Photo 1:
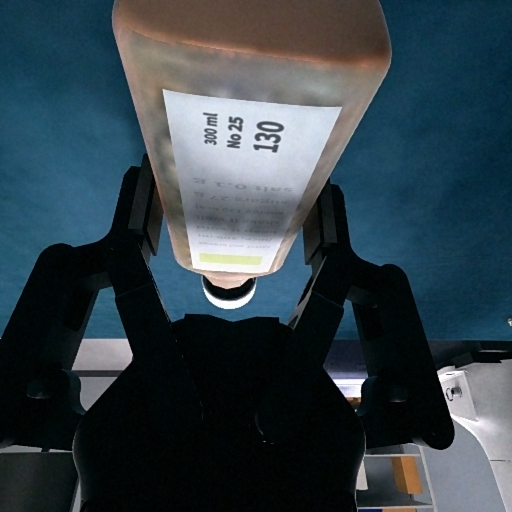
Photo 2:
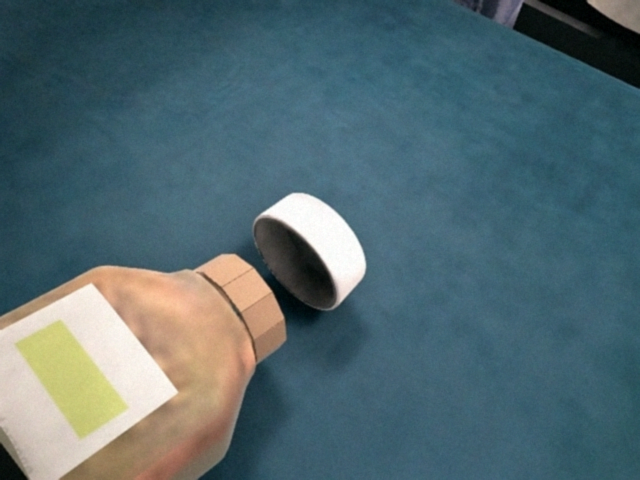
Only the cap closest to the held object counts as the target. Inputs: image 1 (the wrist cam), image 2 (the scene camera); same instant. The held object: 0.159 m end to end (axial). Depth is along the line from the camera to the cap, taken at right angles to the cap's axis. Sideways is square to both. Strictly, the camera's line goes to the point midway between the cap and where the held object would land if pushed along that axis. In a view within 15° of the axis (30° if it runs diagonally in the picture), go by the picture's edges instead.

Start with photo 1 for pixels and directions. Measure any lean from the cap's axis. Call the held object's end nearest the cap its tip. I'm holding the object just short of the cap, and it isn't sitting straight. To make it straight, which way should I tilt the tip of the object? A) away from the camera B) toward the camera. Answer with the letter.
B

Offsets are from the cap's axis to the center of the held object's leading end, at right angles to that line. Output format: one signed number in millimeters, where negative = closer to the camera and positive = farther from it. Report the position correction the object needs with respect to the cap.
1.7

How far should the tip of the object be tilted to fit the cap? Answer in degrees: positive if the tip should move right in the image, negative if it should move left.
+4°
